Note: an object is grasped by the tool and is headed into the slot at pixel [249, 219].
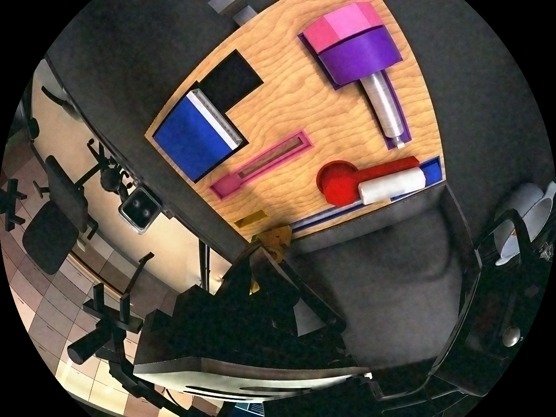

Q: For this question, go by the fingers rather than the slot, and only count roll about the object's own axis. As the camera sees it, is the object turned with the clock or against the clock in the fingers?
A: with
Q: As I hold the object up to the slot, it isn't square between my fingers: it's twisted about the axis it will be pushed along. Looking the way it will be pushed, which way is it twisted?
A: Clockwise
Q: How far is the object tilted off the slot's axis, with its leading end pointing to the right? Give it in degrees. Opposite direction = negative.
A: 1
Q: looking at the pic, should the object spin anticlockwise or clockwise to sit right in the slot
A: anticlockwise
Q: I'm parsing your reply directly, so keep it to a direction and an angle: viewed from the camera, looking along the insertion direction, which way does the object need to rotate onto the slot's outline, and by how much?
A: counterclockwise 5°
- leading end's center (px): (273, 232)
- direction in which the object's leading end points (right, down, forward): [0.17, -0.64, 0.75]
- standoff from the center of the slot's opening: 10 mm
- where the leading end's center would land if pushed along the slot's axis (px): (275, 224)
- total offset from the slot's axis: 26 mm
